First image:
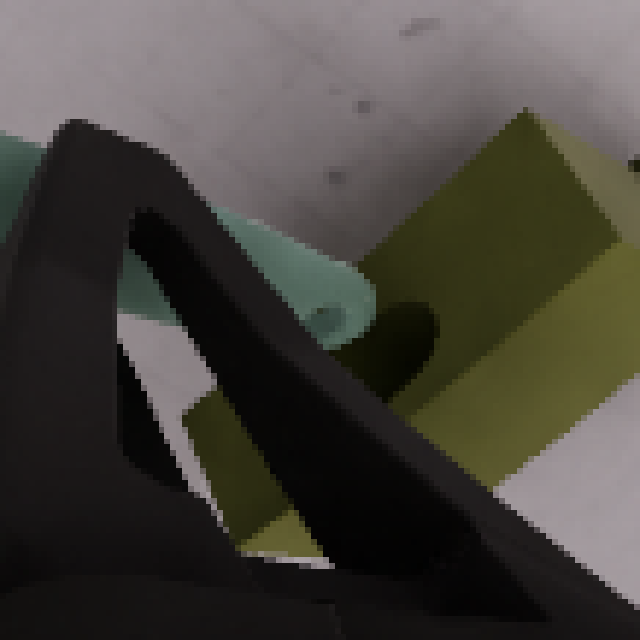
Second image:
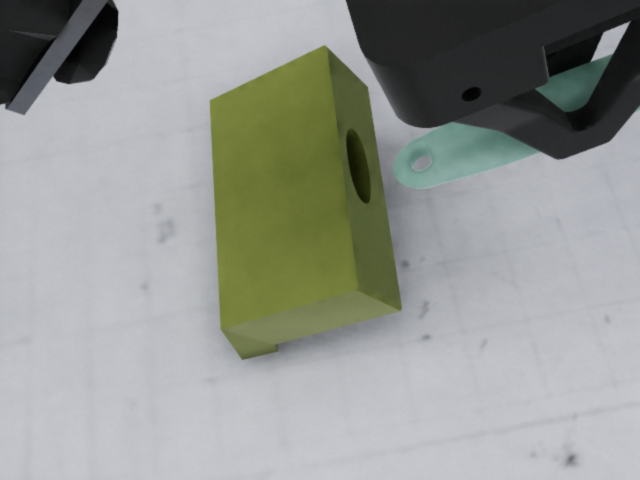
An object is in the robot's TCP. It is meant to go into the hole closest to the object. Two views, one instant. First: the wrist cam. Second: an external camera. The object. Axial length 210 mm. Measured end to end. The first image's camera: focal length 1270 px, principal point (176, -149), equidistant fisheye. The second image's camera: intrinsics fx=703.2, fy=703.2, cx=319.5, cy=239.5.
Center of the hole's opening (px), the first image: (375, 363)
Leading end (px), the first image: (365, 322)
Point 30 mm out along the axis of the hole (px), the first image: (237, 326)
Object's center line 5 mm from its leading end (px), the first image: (338, 313)
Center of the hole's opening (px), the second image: (358, 165)
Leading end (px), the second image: (394, 174)
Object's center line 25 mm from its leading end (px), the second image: (483, 138)
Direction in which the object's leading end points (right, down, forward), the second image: [-0.90, 0.35, 0.26]
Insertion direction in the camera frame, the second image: [-0.85, 0.29, 0.45]
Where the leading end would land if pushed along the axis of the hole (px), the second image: (362, 186)
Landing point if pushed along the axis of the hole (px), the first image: (405, 333)

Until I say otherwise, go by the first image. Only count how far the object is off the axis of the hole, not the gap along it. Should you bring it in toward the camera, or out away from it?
Out away from it

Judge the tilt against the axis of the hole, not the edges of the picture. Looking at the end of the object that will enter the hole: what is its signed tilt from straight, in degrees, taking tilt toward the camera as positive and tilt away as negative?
12°

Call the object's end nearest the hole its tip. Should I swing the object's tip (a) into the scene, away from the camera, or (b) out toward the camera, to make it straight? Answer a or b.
a

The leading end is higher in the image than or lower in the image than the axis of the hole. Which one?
Higher

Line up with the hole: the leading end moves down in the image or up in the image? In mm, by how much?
5 mm down
